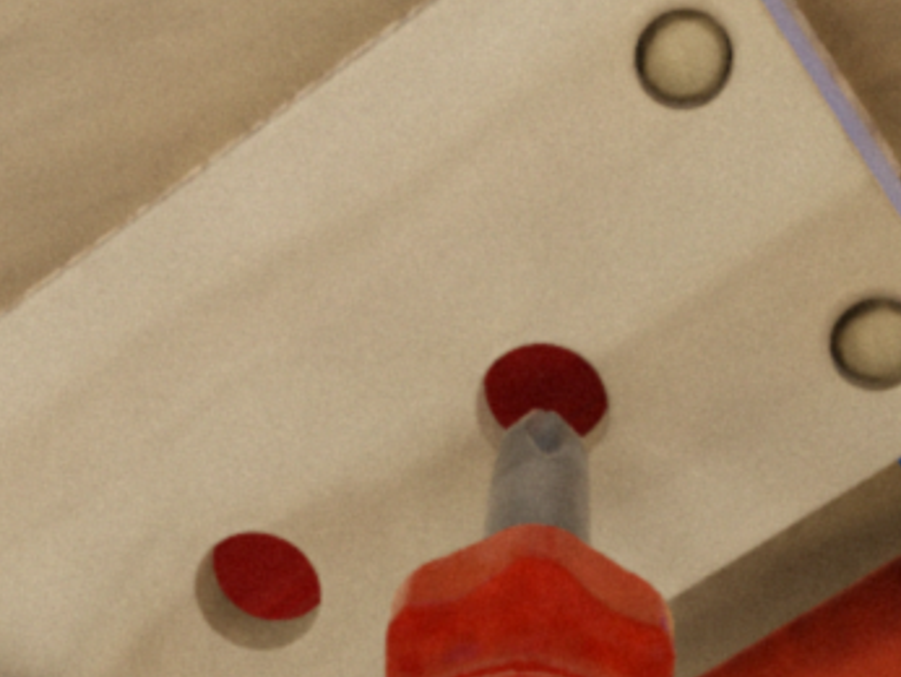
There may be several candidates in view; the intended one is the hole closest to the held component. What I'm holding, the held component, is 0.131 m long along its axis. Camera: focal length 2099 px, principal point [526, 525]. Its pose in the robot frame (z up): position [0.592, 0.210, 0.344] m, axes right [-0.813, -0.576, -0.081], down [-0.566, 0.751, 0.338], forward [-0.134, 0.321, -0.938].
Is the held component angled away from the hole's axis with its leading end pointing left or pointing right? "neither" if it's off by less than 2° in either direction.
Left

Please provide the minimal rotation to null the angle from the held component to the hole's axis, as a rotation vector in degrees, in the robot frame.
[2, 5, 0]

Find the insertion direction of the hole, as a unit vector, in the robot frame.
[0.00, 0.00, -1.00]

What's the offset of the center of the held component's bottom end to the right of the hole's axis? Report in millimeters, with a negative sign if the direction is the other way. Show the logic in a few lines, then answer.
Leading end at [542, 425], hole at [541, 408]
Gap along the axis ≈ 9.4 mm
Pushed straight in, it lands at [548, 400]
Its miss has a component of 5.0 px right
Scale that way ≈ 8.96 px/mm
Offset = 5.0 / 8.96 = 0.6 mm
Final answer: 0.6

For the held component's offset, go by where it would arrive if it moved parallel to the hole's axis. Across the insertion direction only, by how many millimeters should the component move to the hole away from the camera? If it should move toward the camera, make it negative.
+1.1 mm

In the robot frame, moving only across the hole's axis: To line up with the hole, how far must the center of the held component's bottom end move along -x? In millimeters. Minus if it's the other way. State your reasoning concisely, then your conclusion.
Move right ≈ -0.6 mm, along [-0.93, -0.37, 0.00]
Move to the far side ≈ 1.1 mm, along [-0.37, 0.93, 0.00]
x: -0.6 × -0.93 + 1.1 × -0.37 = 0.2 mm
Final answer: -0.2

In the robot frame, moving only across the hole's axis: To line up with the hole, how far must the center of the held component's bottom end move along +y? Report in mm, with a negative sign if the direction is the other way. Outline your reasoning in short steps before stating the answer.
Move right ≈ -0.6 mm, along [-0.93, -0.37, 0.00]
Move to the far side ≈ 1.1 mm, along [-0.37, 0.93, 0.00]
y: -0.6 × -0.37 + 1.1 × 0.93 = 1.2 mm
Final answer: 1.2

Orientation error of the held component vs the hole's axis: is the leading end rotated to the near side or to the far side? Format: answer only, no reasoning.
Near side

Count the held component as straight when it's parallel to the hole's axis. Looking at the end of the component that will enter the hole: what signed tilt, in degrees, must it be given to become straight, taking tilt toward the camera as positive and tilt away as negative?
-4°
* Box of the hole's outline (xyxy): [476, 345, 607, 470]
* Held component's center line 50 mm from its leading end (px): [530, 642]
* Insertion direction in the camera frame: [0.08, -0.34, 0.94]
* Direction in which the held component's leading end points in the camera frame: [0.03, -0.41, 0.91]
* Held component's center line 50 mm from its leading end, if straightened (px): [499, 598]
